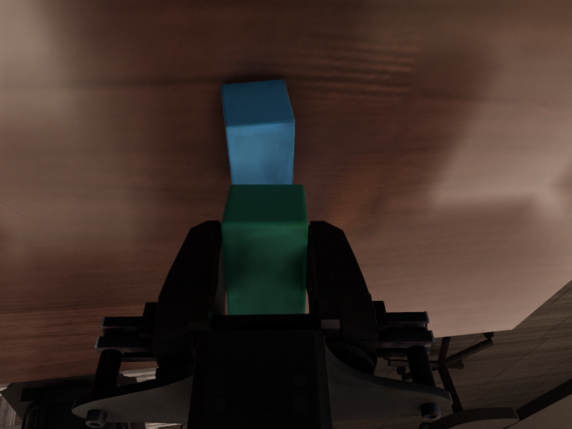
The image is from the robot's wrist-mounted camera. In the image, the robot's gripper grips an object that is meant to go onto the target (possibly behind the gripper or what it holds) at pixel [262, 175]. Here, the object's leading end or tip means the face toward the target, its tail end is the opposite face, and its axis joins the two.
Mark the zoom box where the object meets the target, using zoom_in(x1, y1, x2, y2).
zoom_in(110, 50, 450, 390)
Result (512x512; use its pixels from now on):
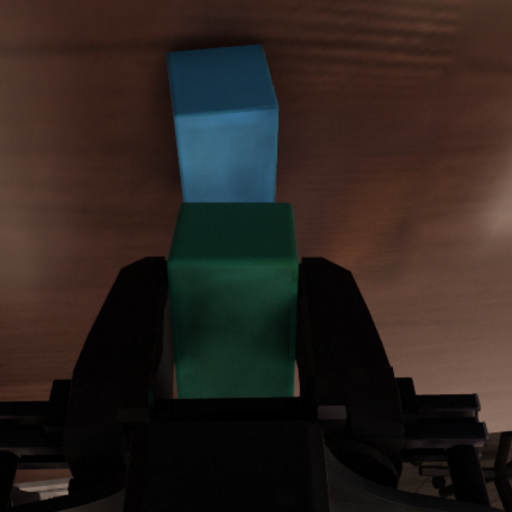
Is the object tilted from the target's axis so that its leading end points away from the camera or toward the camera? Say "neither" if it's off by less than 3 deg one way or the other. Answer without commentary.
away
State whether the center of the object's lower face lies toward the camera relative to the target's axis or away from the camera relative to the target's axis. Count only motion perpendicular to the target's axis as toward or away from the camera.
away
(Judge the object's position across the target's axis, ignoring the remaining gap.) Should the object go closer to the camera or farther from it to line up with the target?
Closer
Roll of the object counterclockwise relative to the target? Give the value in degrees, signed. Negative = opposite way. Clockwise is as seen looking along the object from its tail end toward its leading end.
-1
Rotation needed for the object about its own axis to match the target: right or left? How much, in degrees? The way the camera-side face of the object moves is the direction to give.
left, 1 deg
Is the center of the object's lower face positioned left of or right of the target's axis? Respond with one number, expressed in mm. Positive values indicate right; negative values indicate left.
-3.2
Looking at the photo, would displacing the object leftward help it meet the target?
No
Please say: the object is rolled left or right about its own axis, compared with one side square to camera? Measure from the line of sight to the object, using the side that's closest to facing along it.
left
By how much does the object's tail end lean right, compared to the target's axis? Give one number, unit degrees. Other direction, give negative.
-7
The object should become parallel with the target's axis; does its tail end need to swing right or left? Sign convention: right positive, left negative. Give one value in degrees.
7
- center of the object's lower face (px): (237, 298)
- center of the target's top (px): (229, 188)
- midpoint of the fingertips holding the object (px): (234, 277)
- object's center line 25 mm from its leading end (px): (235, 356)
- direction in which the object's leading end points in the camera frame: [-0.01, -0.51, 0.86]
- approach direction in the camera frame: [-0.16, -0.78, 0.61]
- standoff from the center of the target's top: 34.8 mm
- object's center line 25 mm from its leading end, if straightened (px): (251, 378)
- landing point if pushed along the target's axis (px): (222, 205)
